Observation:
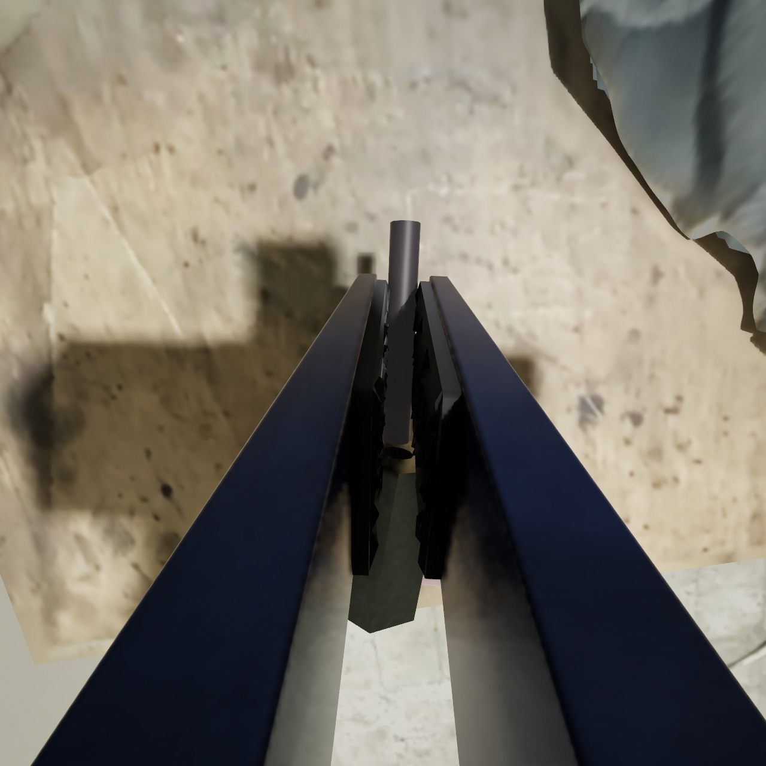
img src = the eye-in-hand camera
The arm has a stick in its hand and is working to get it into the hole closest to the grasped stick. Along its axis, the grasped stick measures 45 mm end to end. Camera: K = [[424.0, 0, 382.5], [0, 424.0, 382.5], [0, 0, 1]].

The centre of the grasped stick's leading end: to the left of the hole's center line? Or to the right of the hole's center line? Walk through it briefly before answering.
Leading end at (396, 440), hole at (397, 452)
Gap along the axis ≈ 1.1 mm
Pushed straight in, it lands at (395, 444)
Its miss has a component of 3.8 px to the left
Scale that way ≈ 4.68 px/mm
Offset = 3.8 / 4.68 = 0.8 mm
Final answer: Left
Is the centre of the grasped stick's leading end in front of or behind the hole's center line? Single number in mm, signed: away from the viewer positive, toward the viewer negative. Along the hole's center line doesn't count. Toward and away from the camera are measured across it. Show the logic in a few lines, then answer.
Leading end at (396, 440), hole at (397, 452)
Gap along the axis ≈ 1.1 mm
Pushed straight in, it lands at (395, 444)
Its miss has a component of 7.4 px away from the viewer
Scale that way ≈ 1.65 px/mm
Offset = 7.4 / 1.65 = 4.5 mm
Final answer: 4.5
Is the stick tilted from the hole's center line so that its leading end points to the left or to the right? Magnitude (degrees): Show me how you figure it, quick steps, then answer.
Leading end at (396, 440)
30 mm back along its center line: (402, 300)
If it were straight, that would be at (420, 302)
The difference has a component of 18.4 px to the left
At about 4.91 px/mm, that's 18.4 / 4.91 = 3.7 mm
Its rear end leans asin(3.7 / 30) = 7° that way, so its leading end points to the right
Final answer: Right, 7°
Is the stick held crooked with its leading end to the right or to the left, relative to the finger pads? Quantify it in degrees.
0°
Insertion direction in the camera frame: [-0.16, 0.96, 0.21]
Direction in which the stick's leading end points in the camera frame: [-0.03, 0.98, 0.21]
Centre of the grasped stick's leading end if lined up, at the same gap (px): (398, 448)
